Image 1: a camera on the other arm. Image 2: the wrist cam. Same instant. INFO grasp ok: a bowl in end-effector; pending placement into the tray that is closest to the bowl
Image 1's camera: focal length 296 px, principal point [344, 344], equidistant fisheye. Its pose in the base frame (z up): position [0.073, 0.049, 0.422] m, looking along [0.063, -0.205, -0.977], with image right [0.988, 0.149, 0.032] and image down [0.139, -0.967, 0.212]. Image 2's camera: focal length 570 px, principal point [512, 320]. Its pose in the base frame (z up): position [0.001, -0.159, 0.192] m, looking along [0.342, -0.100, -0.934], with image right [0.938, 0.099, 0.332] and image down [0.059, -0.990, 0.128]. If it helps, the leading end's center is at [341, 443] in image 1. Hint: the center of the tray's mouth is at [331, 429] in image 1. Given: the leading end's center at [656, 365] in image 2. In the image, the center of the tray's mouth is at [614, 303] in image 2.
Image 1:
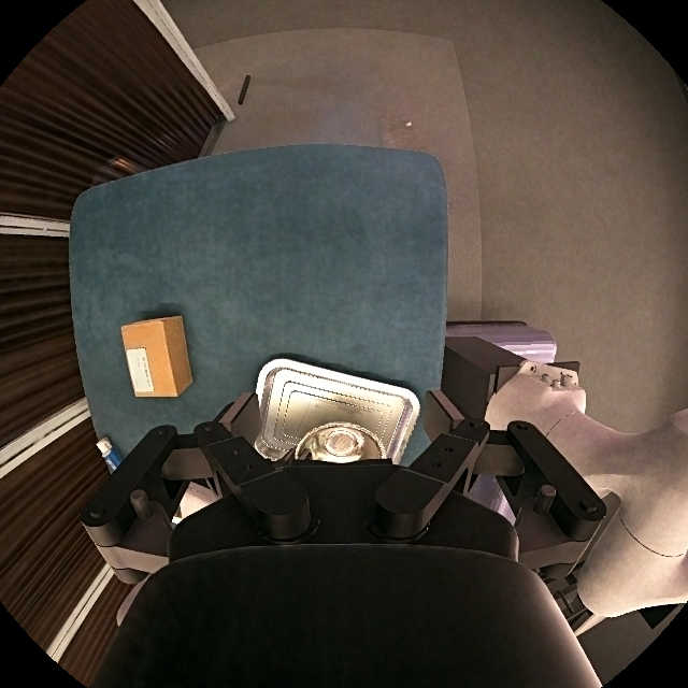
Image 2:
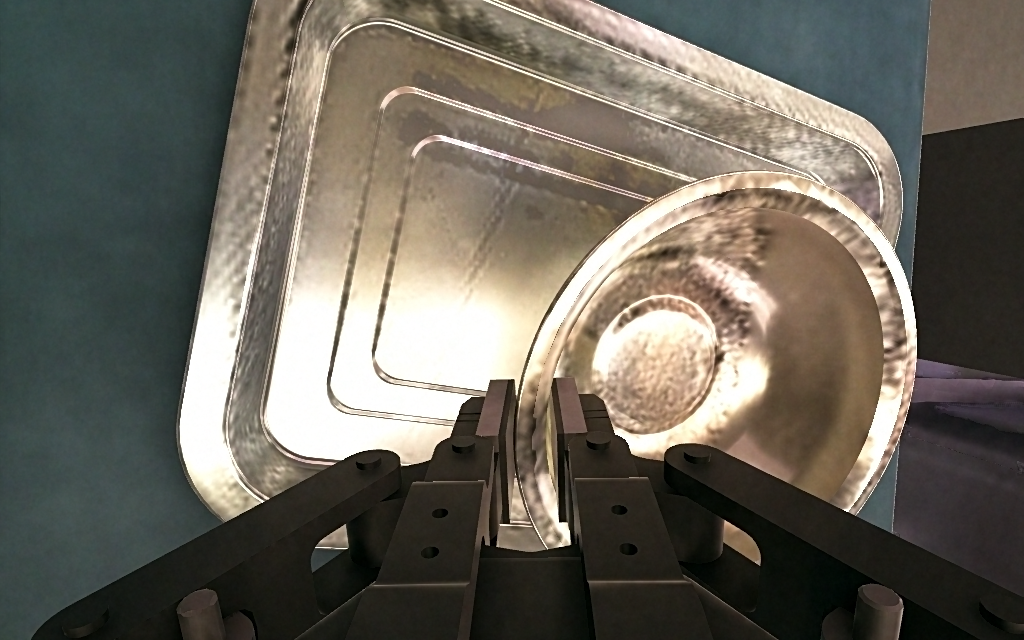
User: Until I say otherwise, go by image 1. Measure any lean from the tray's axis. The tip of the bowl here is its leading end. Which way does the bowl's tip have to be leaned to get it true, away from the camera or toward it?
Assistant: Away
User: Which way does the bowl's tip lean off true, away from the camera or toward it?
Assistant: Toward
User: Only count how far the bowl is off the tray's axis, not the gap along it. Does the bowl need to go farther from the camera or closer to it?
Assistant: Closer to the camera, by 22.8 mm.
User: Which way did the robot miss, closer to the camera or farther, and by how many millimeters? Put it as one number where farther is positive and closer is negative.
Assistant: +22.8 mm
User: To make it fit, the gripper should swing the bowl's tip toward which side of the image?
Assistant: Left
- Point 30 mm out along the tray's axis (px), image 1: [331, 439]
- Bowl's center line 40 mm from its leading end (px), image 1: [340, 459]
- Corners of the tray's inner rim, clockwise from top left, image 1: [269, 362], [417, 399], [384, 481], [252, 452]
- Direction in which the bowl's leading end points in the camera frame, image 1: [0.01, -0.30, 0.95]
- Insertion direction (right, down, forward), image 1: [-0.03, -0.21, 0.98]
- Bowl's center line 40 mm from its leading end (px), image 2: [730, 407]
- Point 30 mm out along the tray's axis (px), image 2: [665, 313]
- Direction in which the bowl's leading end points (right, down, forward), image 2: [-0.29, -0.22, 0.93]
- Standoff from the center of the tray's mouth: 3.5 mm
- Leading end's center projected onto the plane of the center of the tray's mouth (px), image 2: [650, 363]
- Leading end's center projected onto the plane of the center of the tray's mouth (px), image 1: [340, 442]
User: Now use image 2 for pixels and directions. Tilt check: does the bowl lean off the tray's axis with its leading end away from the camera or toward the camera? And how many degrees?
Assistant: Away, 1 degree
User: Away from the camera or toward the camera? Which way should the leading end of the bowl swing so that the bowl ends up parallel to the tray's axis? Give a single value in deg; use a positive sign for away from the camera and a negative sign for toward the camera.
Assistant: -1
